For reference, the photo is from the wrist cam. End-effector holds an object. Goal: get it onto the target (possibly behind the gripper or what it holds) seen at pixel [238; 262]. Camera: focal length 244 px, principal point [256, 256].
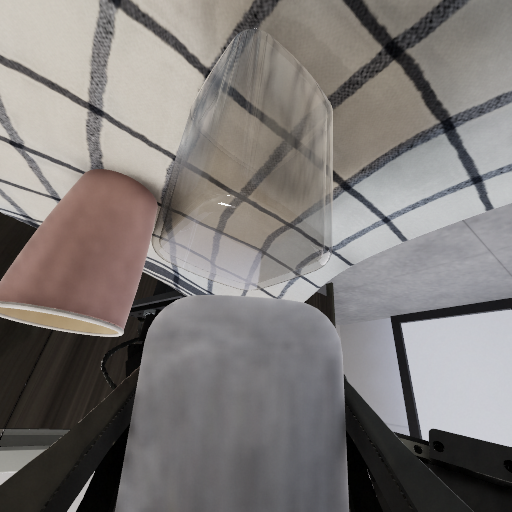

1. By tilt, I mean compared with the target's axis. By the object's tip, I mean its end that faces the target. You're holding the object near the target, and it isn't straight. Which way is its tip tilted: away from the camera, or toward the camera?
toward

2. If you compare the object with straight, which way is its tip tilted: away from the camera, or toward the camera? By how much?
Toward the camera, 16 degrees

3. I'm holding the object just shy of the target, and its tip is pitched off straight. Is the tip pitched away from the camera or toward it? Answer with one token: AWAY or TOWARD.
TOWARD

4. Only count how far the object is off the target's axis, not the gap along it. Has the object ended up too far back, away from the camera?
Yes

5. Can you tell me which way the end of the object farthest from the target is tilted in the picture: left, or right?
Right

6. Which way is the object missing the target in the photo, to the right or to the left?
It's missing it to the right.

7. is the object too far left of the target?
no

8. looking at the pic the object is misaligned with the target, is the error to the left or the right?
to the right
